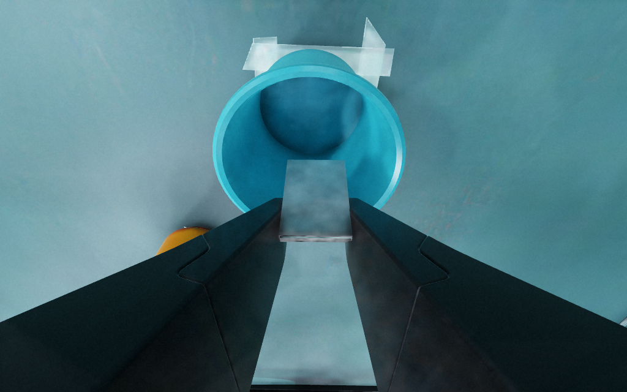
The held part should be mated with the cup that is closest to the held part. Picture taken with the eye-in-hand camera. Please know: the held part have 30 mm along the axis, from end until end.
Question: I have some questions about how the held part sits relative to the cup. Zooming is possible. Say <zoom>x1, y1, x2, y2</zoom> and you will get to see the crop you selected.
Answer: <zoom>140, 0, 460, 320</zoom>
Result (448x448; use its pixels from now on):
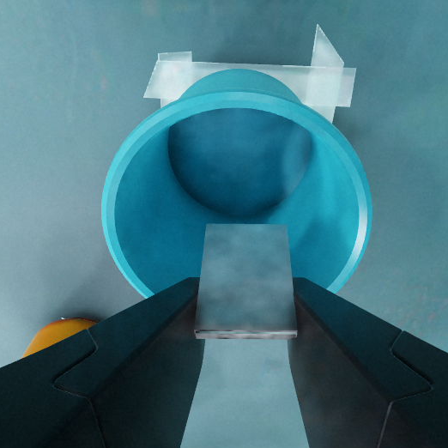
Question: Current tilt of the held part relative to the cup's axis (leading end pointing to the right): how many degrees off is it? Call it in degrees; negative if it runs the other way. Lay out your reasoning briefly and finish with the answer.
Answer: Leading end at [246, 264]
30 mm back along its center line: [245, 368]
If it were straight, that would be at [247, 353]
The difference has a component of 1.4 px to the left
At about 5.02 px/mm, that's 1.4 / 5.02 = 0.3 mm
Its rear end leans asin(0.3 / 30) = 1° that way, so its leading end points to the right
Answer: 1
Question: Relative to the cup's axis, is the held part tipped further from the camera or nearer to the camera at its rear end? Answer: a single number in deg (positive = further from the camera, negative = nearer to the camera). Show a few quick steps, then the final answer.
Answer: Leading end at [246, 264]
30 mm back along its center line: [245, 368]
If it were straight, that would be at [247, 353]
The difference has a component of 17.7 px further from the camera
At about 3.35 px/mm, that's 17.7 / 3.35 = 5.3 mm
Its rear end leans asin(5.3 / 30) = 10° that way, so its leading end points nearer to the camera
Answer: 10
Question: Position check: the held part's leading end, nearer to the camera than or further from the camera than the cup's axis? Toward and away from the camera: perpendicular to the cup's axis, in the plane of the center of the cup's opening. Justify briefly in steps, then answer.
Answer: Leading end at [246, 264], cup at [236, 236]
Gap along the axis ≈ 3.9 mm
Pushed straight in, it lands at [246, 255]
Its miss has a component of 19.0 px further from the camera
Scale that way ≈ 3.25 px/mm
Offset = 19.0 / 3.25 = 5.8 mm
Answer: further
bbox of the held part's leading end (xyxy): [206, 222, 286, 298]
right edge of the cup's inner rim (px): [360, 237]
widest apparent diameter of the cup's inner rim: 250 px
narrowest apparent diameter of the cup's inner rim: 216 px
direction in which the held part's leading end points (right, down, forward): [0.01, -0.73, 0.68]
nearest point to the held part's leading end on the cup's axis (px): [236, 244]
